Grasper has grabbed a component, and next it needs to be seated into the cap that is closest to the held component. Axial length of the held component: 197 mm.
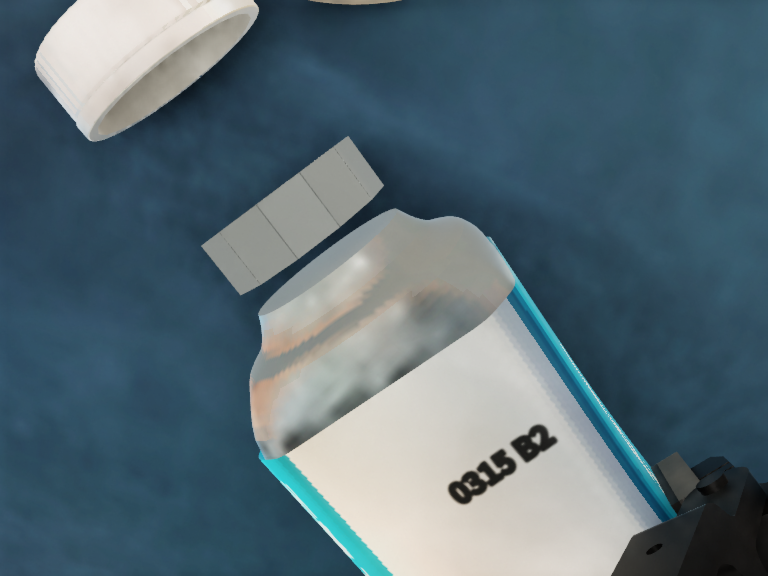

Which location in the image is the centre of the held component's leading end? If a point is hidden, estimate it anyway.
x=274, y=190
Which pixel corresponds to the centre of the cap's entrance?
x=175, y=75
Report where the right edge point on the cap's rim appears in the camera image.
x=250, y=16
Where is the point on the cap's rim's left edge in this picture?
x=100, y=135
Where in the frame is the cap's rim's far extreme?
x=185, y=87
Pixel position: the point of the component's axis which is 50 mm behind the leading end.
x=431, y=394
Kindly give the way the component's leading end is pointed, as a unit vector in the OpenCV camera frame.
[-0.59, -0.78, -0.20]
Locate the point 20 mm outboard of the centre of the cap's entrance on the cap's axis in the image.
x=246, y=161
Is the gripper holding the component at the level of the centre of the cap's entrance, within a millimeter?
no
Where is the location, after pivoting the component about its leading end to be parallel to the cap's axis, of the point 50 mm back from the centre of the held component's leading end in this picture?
x=435, y=389
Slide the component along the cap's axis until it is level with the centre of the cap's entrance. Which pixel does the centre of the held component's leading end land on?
x=174, y=67
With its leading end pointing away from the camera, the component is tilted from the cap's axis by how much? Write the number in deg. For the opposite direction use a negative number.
1.1
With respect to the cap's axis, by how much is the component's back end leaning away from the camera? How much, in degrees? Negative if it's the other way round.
-1.1
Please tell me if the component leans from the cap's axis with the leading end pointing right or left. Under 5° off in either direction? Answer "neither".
neither
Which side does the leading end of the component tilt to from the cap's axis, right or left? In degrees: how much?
right, 1.4°
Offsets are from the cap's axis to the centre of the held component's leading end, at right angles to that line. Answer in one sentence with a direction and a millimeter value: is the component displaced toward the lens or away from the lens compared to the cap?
It is displaced 6.5 mm toward the lens.
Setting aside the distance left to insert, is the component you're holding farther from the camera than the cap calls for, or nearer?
Nearer
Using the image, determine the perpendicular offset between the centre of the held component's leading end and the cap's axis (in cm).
0.65 cm
